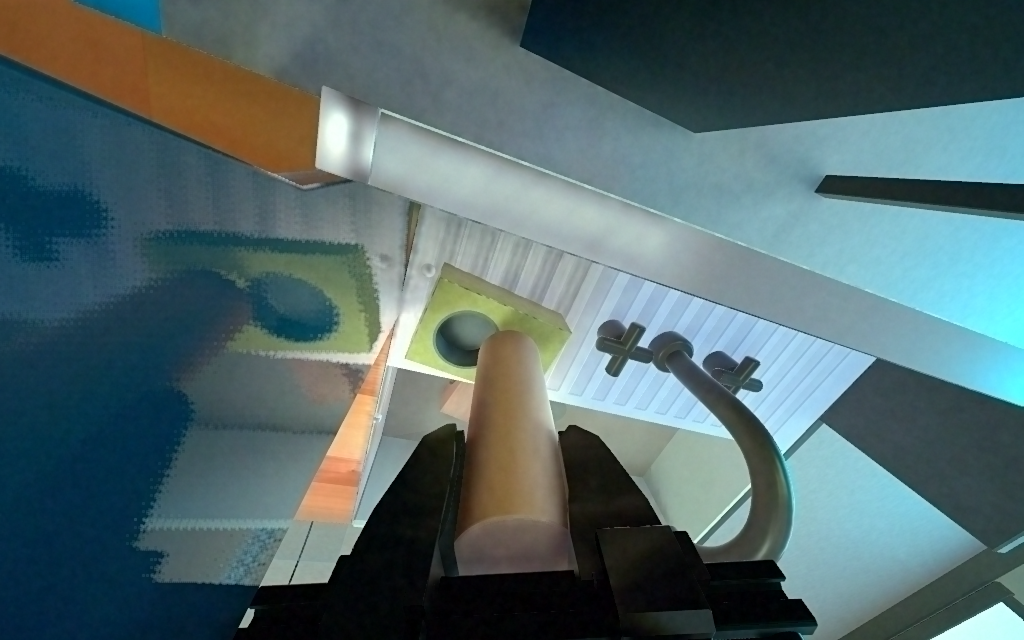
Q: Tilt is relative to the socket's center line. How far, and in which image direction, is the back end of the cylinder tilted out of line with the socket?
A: 4.5° to the left

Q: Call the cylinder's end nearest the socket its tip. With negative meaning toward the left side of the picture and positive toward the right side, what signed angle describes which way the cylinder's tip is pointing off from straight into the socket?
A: +4.5°

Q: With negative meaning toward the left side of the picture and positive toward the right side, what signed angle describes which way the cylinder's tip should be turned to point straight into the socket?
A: -4.5°

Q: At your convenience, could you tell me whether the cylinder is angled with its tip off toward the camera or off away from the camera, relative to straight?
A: Away

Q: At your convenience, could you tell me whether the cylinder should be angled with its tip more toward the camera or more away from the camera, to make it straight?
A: Toward

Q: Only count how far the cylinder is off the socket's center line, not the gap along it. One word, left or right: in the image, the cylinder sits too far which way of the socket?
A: right

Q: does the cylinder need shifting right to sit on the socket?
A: no
